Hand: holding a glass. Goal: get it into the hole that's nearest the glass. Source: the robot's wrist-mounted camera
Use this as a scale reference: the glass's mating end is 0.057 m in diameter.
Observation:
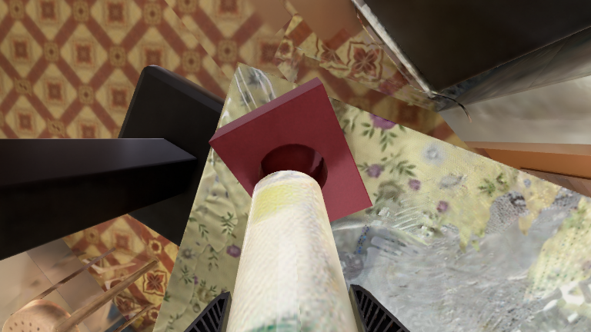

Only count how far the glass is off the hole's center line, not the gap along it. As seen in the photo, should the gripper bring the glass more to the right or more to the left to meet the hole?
It should bring it more to the right.
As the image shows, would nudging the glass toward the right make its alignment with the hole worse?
No
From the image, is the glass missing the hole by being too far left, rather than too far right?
Yes
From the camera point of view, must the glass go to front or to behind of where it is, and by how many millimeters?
To front, 12 mm
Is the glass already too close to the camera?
No
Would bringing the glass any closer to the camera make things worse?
No
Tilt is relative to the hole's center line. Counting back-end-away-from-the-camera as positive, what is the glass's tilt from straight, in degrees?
10 degrees
